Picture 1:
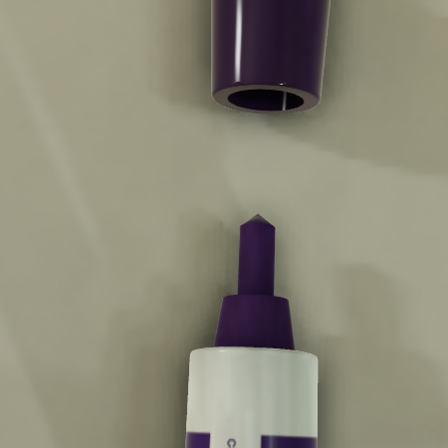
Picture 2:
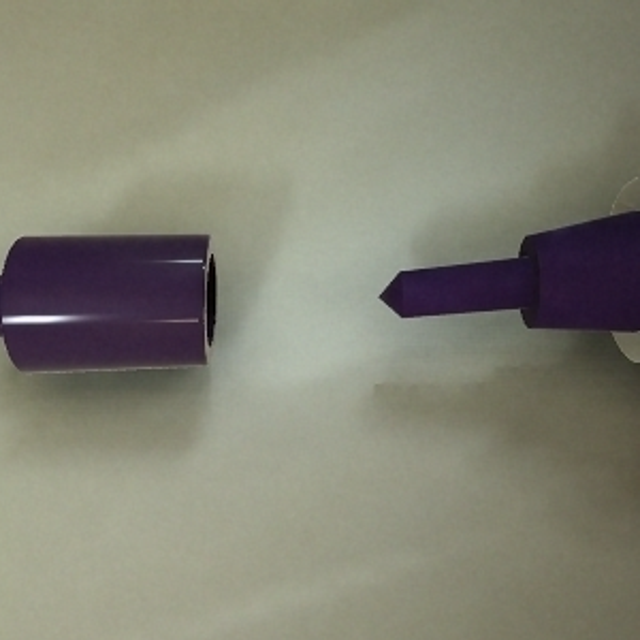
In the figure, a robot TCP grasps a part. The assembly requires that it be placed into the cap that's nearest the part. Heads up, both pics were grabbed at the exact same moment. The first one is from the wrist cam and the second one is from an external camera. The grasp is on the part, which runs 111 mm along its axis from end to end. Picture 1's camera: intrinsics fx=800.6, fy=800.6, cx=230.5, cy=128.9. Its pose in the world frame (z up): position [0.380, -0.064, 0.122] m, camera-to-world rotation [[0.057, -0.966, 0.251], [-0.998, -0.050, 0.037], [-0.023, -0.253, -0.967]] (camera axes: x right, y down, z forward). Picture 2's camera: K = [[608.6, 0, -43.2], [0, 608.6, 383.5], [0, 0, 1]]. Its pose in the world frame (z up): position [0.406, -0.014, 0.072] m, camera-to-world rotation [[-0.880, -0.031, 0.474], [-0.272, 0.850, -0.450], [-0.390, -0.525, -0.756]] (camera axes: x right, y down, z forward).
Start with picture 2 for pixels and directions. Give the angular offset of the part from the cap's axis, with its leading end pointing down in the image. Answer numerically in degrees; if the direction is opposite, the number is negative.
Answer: 5

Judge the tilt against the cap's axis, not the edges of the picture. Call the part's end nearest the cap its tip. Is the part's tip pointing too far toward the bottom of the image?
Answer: Yes

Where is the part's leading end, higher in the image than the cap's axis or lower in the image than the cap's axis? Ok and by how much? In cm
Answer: 0.0 cm

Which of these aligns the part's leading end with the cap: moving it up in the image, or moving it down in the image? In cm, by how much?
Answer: 0.0 cm

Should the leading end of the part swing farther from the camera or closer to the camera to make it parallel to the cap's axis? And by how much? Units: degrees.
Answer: closer, 4°

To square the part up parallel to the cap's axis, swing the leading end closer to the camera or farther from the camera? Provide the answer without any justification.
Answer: closer

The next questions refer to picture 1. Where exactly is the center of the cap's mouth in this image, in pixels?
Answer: (265, 100)

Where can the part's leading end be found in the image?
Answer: (257, 213)

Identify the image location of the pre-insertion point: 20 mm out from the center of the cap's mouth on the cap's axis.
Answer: (259, 237)

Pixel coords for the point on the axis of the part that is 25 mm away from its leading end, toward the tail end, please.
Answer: (252, 400)

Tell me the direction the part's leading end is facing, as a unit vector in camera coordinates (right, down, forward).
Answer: [0.04, -0.93, 0.35]

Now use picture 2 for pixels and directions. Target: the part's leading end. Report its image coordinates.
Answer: (377, 297)

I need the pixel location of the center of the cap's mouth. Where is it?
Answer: (211, 300)

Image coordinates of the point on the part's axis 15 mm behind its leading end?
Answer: (570, 278)

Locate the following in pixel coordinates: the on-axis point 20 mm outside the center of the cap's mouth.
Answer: (415, 295)

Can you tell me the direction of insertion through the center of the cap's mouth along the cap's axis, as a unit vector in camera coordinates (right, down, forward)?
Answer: [-0.88, -0.03, 0.47]

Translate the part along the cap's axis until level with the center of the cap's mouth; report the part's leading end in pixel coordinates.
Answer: (211, 301)

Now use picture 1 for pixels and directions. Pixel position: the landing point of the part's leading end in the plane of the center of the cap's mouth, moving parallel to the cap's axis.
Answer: (263, 99)

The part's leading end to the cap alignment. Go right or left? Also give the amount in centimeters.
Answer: 0.0 cm
